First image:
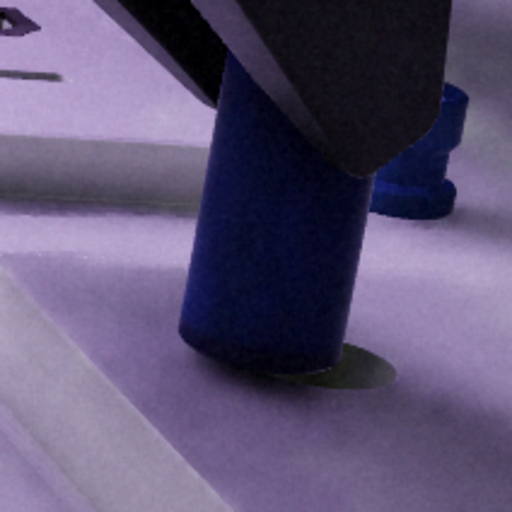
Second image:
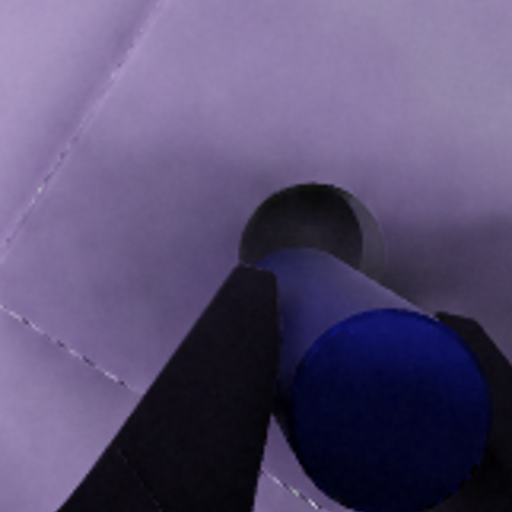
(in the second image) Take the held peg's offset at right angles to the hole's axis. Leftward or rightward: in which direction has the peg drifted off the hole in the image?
Leftward

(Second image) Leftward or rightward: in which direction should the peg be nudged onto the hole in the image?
Rightward

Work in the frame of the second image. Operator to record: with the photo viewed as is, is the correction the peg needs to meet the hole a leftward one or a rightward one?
Rightward

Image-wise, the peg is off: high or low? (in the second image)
Low
